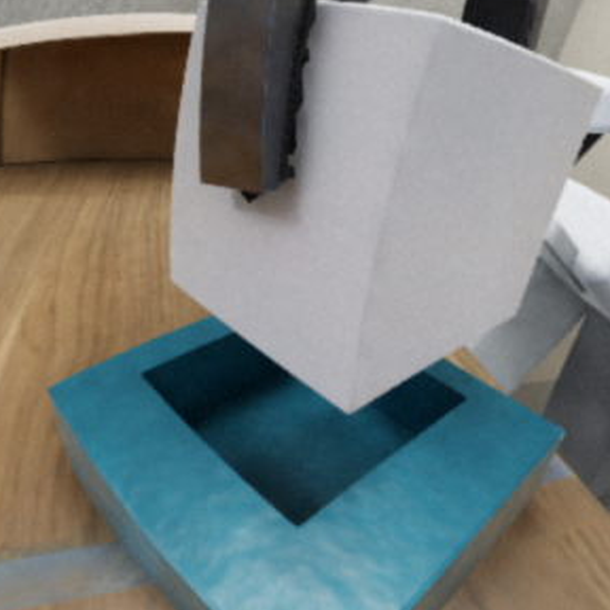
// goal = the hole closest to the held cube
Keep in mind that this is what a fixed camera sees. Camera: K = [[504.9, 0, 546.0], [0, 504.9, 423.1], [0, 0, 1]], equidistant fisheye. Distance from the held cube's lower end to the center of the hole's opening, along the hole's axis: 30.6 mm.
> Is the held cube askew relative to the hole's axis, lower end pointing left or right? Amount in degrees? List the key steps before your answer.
Lower end at (346, 295)
50 mm back along its center line: (392, 93)
If it were straight, that would be at (394, 93)
The difference has a component of 1.9 px left
At about 4.63 px/mm, that's 1.9 / 4.63 = 0.4 mm
Its tail end leans asin(0.4 / 50) = 0° that way
Final answer: 0 degrees

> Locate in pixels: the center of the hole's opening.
(303, 385)

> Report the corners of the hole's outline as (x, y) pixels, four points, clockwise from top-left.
(140, 373), (313, 301), (468, 398), (297, 528)

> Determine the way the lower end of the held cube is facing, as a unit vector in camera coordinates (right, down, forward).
[-0.34, 0.75, 0.57]

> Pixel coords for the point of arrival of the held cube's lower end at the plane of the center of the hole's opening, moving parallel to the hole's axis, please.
(332, 392)

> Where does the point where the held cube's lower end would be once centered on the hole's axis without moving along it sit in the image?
(314, 287)
